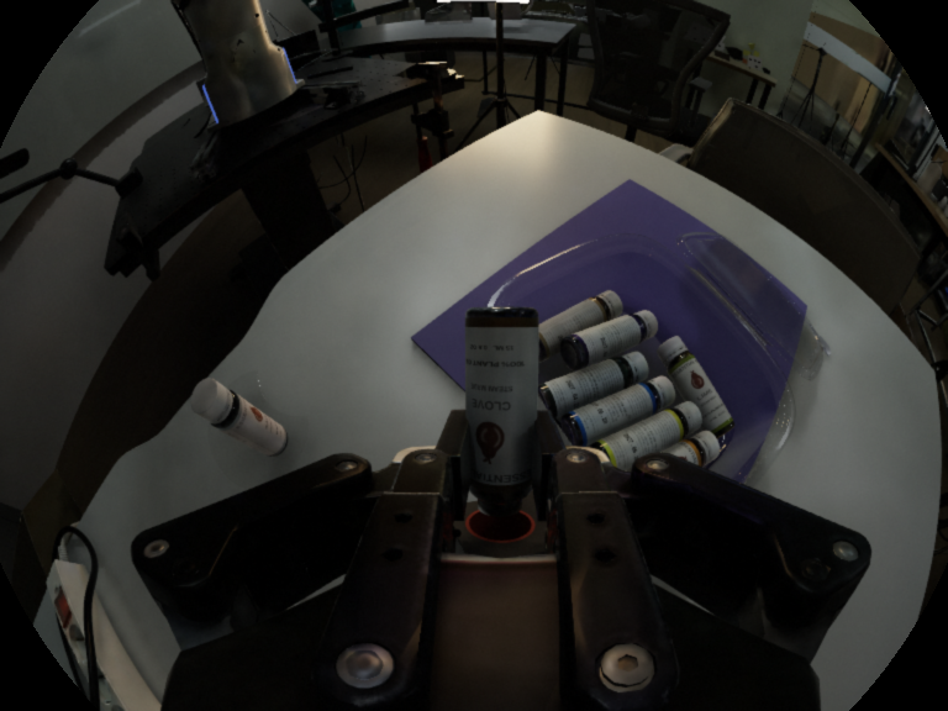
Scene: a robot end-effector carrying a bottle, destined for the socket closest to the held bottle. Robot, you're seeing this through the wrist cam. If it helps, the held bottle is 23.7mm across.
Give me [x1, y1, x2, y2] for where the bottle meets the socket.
[310, 270, 680, 640]
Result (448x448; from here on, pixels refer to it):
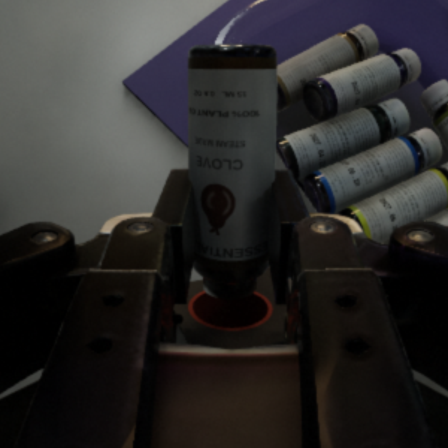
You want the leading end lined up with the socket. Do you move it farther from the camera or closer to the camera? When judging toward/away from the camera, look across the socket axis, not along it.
farther
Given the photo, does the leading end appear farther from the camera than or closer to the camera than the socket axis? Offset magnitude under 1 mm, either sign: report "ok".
closer
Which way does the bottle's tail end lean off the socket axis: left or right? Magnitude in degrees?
1° left
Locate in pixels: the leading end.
(229,285)
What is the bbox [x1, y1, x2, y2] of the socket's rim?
[192, 288, 268, 327]
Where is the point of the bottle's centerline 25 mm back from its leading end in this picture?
(231,208)
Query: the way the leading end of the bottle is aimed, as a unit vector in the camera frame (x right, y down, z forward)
[0.00, 0.99, 0.10]
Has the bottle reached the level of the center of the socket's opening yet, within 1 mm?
no
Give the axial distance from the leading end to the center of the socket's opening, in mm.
12
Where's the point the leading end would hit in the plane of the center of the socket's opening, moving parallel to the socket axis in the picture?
(227,319)
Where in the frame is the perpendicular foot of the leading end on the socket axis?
(232,274)
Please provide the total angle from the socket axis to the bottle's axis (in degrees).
1
